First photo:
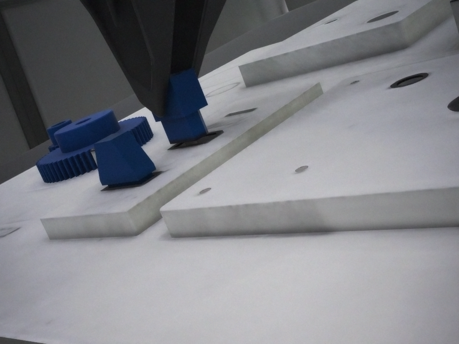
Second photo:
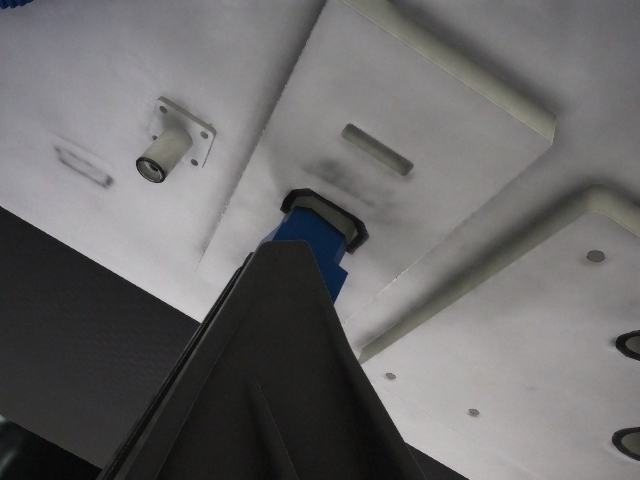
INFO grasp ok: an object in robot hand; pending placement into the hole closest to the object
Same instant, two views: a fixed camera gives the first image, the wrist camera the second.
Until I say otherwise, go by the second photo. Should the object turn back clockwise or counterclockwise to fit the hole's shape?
counterclockwise

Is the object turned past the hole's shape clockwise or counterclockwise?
clockwise

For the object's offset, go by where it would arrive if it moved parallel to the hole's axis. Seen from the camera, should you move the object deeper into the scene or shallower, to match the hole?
Shallower

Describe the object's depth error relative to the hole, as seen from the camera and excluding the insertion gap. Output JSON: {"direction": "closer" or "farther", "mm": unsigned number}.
{"direction": "farther", "mm": 2.6}

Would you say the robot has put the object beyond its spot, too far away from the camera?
Yes

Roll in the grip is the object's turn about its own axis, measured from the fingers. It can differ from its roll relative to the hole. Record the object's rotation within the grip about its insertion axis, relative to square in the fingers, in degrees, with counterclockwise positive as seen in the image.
-3°

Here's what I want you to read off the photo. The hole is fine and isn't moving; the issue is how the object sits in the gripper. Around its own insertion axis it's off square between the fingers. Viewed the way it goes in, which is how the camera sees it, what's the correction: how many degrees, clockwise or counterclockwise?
3 degrees counterclockwise
